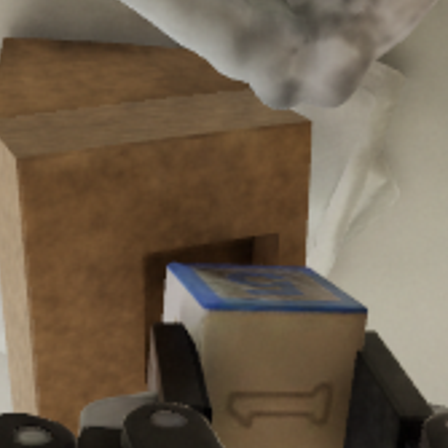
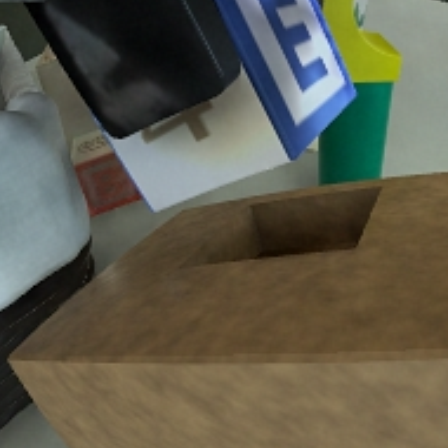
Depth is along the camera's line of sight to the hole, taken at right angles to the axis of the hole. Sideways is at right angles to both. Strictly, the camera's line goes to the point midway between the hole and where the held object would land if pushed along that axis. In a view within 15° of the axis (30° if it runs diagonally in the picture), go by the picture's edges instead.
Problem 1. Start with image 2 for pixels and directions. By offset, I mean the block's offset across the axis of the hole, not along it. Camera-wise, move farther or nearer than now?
Farther

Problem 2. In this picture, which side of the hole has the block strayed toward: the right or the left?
It has strayed toward the left.

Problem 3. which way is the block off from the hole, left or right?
left

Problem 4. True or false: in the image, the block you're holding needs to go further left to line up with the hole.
False

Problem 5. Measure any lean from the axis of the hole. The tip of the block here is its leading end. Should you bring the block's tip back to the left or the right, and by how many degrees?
The left, 13°

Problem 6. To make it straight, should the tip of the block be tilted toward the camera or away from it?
The tip should be tilted 4° toward the camera.

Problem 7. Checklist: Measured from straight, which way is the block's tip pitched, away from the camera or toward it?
The tip is pitched 4° away from the camera.

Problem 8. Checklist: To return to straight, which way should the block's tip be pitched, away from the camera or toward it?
The tip should be pitched 4° toward the camera.
